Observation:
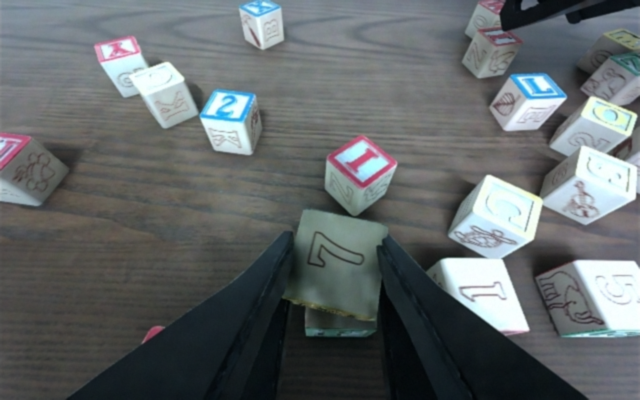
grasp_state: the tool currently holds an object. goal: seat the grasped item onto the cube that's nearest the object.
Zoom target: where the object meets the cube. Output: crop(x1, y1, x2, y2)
crop(270, 200, 460, 390)
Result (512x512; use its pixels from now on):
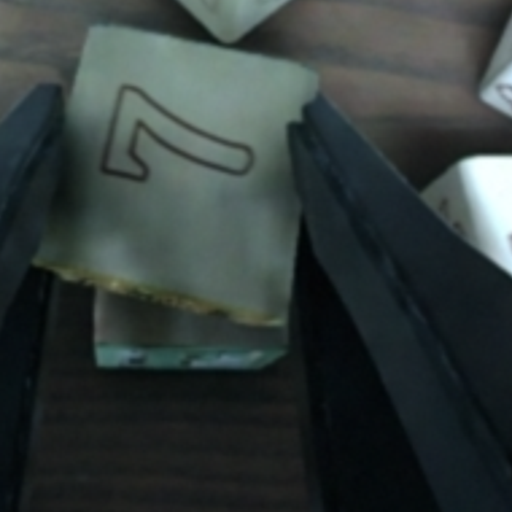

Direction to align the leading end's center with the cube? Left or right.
right

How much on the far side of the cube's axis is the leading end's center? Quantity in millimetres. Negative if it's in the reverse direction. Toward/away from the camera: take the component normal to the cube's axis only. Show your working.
Leading end at (171, 198), cube at (191, 243)
Gap along the axis ≈ 4.1 mm
Pushed straight on, it lands at (170, 206)
Its miss has a component of 27.5 px farther from the camera
Scale that way ≈ 6.24 px/mm
Offset = 27.5 / 6.24 = 4.4 mm
Answer: 4.4

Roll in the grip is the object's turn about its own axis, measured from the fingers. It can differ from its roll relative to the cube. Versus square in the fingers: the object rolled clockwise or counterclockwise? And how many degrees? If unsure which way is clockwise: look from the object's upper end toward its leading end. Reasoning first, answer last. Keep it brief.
Across its leading end, its midline runs from (80, 177) to (265, 220)
Square in the fingers, that would run from (77, 195) to (266, 202)
So it's rolled about 11° clockwise
Answer: clockwise, 11 degrees

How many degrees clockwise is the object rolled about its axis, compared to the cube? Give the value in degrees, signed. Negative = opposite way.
12

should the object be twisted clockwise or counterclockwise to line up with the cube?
counterclockwise

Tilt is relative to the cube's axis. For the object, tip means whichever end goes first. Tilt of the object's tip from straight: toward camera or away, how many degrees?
Away, 8°

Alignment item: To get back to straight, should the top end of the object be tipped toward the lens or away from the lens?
The top end should be tipped 8° away from the lens.
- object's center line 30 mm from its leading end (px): (180, 158)
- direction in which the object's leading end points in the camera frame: [0.01, 0.41, 0.91]
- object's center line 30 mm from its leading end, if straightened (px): (189, 124)
